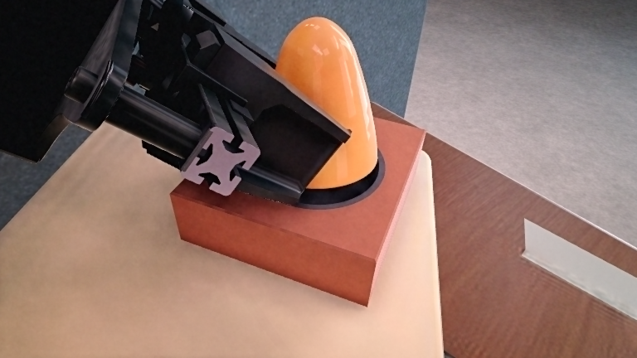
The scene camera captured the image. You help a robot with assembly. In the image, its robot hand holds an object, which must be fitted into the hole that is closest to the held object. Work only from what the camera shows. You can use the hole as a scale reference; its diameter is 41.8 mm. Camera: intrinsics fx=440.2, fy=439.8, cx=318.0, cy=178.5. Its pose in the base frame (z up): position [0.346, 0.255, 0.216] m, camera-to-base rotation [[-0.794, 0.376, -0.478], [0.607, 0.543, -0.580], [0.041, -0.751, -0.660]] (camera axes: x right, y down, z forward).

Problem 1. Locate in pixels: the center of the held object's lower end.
(320, 161)
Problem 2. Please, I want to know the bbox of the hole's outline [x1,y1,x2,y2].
[253, 125, 379, 204]
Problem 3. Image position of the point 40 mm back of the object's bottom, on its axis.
(317, 36)
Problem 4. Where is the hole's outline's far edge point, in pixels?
(318, 125)
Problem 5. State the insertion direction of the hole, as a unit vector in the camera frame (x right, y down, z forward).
[-0.04, 0.75, 0.66]
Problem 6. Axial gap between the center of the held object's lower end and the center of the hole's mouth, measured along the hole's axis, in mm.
2.2 mm
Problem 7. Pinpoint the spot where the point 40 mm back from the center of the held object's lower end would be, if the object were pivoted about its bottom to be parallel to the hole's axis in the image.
(326, 44)
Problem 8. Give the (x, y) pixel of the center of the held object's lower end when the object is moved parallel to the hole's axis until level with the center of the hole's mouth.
(319, 166)
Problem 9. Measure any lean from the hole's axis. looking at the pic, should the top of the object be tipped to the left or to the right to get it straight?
right
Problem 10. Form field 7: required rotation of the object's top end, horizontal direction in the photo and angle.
Right, 4°
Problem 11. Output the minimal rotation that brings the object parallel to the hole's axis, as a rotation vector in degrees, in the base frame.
[-9, 2, 0]
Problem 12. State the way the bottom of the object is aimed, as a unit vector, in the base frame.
[0.04, 0.15, -0.99]
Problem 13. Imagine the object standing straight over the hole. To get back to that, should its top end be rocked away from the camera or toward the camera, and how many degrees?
Toward the camera, 8 degrees.
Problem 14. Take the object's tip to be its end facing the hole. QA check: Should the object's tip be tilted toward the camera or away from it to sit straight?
The tip should be tilted 8° away from the camera.
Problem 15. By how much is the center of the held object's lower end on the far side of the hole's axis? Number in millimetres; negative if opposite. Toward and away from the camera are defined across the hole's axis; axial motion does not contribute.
-2.9
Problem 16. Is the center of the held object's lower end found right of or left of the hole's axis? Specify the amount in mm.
Right, 1.2 mm
